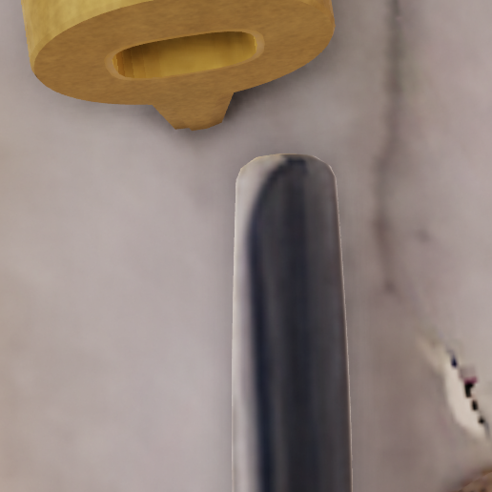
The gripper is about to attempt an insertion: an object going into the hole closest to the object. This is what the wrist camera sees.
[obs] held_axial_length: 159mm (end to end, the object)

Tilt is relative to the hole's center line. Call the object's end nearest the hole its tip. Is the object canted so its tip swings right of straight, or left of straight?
Right
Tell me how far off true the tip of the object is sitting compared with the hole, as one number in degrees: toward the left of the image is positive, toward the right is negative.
-8°
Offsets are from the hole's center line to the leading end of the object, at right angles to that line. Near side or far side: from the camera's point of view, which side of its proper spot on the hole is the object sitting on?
Far side
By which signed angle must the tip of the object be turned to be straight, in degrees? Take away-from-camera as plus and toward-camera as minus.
-5°
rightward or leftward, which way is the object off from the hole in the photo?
rightward
